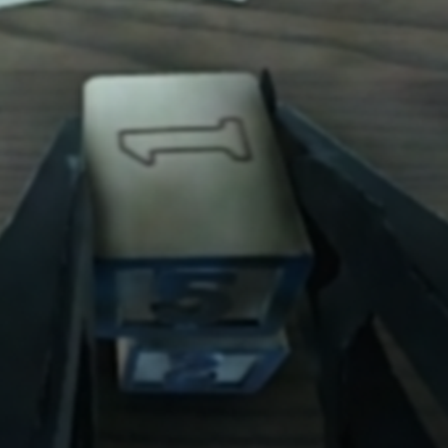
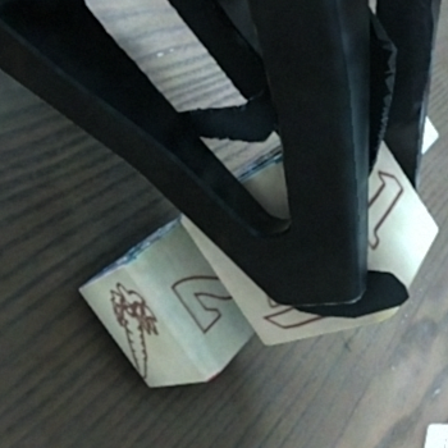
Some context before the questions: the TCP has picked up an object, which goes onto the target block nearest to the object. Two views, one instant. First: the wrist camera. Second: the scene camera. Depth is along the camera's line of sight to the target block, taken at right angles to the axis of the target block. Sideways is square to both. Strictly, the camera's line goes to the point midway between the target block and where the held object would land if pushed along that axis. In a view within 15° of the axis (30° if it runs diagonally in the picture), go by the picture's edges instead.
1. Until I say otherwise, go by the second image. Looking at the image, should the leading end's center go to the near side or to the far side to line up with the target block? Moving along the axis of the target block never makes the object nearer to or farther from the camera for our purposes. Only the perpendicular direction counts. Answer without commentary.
Near side

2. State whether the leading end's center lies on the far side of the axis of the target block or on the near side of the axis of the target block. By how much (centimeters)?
0.5 cm to the far side

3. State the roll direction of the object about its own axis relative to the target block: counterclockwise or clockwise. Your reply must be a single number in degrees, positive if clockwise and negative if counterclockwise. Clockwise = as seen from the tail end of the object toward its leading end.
0

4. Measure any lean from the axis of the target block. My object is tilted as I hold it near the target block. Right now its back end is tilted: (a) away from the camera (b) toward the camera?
a

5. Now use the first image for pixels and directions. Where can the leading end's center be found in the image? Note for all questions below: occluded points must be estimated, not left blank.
(173,242)

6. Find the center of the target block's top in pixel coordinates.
(196,257)

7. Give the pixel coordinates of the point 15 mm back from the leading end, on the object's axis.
(178,201)

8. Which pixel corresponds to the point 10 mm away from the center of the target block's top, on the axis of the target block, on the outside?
(204,235)

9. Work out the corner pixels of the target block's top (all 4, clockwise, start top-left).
(121,183), (247,184), (290,350), (132,348)

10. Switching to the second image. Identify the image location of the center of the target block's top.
(214,280)

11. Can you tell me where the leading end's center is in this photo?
(256,245)

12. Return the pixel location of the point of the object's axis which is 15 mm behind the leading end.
(309,222)

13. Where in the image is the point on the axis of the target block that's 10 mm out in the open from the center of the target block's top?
(241,270)

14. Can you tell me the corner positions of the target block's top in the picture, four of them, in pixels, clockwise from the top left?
(128,259), (214,194), (285,298), (215,380)

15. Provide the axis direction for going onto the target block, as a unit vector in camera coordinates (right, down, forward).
[-0.56, 0.33, 0.76]

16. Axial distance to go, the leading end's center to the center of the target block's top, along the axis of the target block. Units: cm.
1.1 cm

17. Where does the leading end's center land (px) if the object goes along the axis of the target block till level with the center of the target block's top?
(226,258)

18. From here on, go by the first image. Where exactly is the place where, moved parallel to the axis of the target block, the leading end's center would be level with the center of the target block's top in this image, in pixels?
(166,267)
